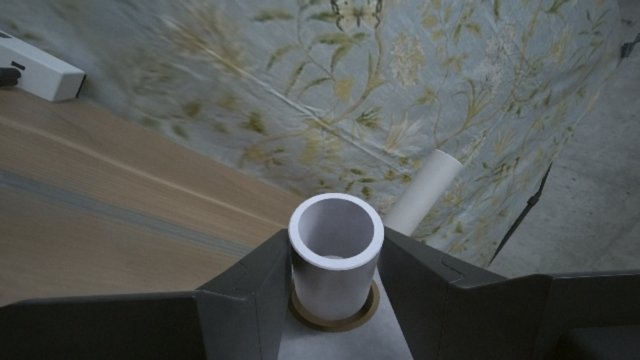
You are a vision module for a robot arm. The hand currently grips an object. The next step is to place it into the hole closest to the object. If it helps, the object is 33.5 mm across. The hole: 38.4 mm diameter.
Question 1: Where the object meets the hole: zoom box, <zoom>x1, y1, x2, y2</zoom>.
<zoom>200, 130, 430, 360</zoom>
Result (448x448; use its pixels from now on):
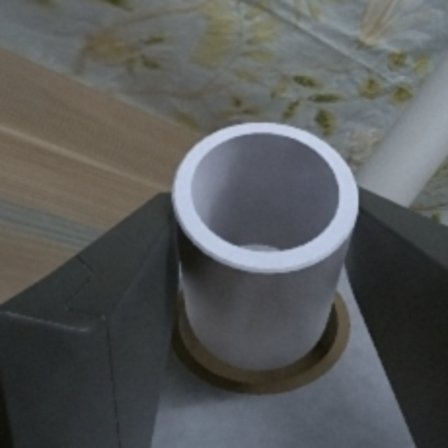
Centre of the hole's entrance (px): (258, 314)
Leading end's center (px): (257, 295)
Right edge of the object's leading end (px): (328, 295)
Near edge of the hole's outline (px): (260, 383)
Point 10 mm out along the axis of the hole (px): (257, 281)
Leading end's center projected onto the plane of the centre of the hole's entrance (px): (257, 322)
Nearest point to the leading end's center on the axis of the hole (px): (257, 287)
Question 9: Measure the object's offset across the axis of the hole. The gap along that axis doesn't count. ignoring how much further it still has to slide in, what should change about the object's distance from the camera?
make it farther
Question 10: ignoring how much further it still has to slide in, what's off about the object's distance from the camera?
it's too close
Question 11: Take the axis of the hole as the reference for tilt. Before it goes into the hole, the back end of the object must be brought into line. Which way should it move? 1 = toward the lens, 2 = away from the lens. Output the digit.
2
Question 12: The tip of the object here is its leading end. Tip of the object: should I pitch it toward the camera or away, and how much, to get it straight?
Toward, 21°
